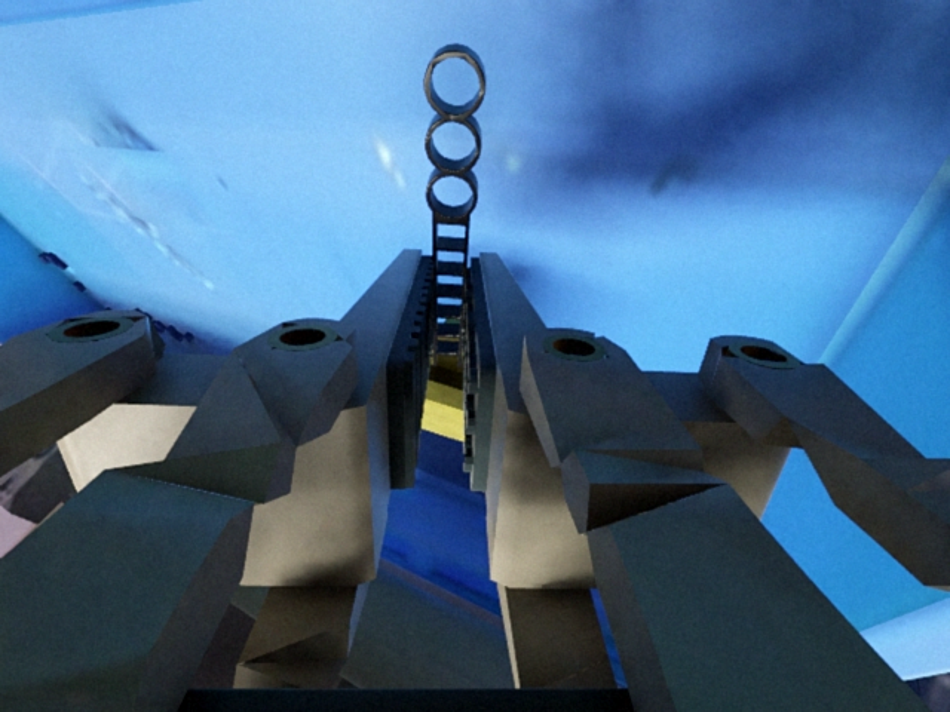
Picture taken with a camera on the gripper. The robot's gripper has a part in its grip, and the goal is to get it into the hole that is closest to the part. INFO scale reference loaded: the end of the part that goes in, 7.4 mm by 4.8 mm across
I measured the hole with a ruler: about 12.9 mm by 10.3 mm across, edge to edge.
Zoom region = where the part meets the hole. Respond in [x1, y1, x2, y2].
[350, 250, 530, 430]
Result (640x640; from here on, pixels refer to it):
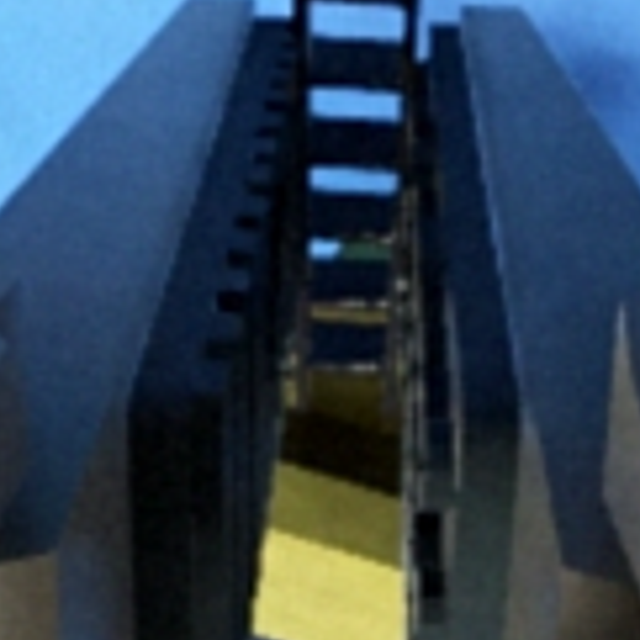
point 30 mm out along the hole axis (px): [344, 244]
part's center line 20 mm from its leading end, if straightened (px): [348, 281]
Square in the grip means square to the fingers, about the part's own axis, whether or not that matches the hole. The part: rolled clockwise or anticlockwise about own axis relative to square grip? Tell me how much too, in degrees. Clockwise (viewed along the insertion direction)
clockwise, 2°
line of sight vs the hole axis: 19°
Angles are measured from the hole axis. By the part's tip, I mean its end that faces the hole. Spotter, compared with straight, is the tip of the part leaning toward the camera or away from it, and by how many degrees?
Toward the camera, 24°
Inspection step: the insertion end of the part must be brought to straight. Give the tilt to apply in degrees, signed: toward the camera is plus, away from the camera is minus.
-24°
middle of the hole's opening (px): [341, 412]
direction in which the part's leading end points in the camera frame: [-0.06, 0.70, 0.71]
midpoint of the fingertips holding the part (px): [352, 172]
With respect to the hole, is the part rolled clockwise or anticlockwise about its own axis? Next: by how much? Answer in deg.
anticlockwise, 14°
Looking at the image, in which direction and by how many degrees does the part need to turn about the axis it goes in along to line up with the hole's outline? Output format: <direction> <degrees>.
clockwise 14
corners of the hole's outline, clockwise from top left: [282, 327], [443, 376], [403, 501], [237, 449]
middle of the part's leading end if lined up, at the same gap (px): [342, 396]
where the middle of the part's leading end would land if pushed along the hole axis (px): [346, 406]
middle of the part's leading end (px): [346, 390]
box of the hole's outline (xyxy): [237, 327, 443, 501]
